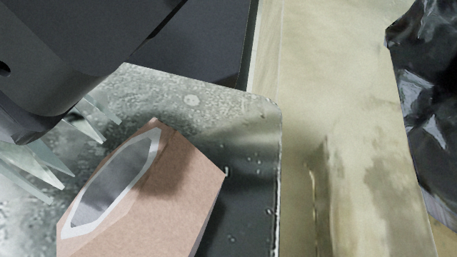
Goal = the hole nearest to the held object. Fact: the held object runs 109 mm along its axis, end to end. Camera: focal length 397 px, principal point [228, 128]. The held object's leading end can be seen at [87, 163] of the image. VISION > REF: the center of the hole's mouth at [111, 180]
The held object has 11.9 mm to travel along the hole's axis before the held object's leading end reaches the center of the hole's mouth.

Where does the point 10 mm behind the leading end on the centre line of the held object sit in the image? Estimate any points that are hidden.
[64, 146]
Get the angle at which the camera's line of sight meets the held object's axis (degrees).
89
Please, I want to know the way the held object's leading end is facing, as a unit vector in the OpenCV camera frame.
[0.75, 0.62, 0.23]
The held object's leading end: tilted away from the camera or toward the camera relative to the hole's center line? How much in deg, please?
11° toward
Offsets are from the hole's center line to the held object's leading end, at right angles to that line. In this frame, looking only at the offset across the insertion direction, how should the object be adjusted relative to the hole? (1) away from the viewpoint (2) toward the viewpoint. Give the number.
1
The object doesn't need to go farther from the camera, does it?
Yes, it does.
